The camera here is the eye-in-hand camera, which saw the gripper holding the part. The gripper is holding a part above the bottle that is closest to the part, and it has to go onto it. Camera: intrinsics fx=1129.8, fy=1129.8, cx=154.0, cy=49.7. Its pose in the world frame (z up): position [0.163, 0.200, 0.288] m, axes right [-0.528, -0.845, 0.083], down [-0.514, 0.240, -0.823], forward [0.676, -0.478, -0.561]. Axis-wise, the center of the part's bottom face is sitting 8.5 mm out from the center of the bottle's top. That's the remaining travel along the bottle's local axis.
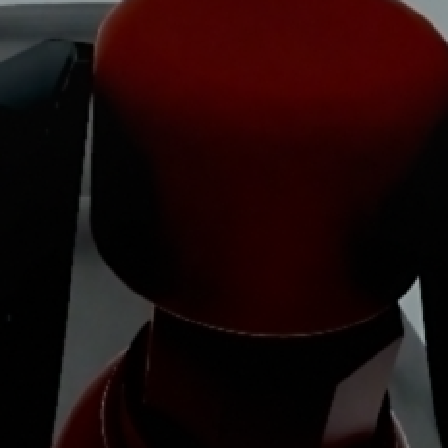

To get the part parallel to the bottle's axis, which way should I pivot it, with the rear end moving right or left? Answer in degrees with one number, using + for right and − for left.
3
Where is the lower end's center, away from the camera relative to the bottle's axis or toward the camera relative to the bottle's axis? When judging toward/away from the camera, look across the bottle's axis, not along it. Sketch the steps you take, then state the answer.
Lower end at (255, 225), bottle at (278, 281)
Gap along the axis ≈ 8.5 mm
Pushed straight on, it lands at (244, 290)
Its miss has a component of 15.9 px toward the camera
Scale that way ≈ 7.46 px/mm
Offset = 15.9 / 7.46 = 2.1 mm
Answer: toward
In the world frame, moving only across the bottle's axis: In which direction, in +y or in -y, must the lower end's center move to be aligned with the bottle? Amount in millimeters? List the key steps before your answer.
Move right ≈ 3.1 mm, along [-0.70, -0.71, 0.00]
Move away from the camera ≈ 2.1 mm, along [0.71, -0.70, 0.00]
y: 3.1 × -0.71 + 2.1 × -0.7 = -3.7 mm
Answer: -y, 3.7 mm
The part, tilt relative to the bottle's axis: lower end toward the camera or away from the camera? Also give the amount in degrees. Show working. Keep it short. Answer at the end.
Lower end at (255, 225)
20 mm back along its center line: (277, 29)
If it were straight, that would be at (288, 44)
The difference has a component of 14.4 px away from the camera
At about 6.54 px/mm, that's 14.4 / 6.54 = 2.2 mm
Its rear end leans asin(2.2 / 20) = 6° that way, so its lower end points toward the camera
Answer: toward, 6°
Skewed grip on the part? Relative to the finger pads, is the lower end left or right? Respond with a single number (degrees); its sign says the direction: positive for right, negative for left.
-1
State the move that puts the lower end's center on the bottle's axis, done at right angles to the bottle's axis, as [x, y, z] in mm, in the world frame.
[-0.6, -3.7, 0.0]
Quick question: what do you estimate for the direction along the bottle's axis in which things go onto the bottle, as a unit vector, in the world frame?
[0.00, 0.00, -1.00]
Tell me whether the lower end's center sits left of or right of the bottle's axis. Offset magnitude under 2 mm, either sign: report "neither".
left
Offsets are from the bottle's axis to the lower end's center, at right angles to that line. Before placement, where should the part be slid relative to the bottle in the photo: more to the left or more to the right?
It should be slid more to the right.
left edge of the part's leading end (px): (94, 198)
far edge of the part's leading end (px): (275, 140)
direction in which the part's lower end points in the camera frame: [-0.05, 0.89, 0.46]
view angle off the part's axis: 54°
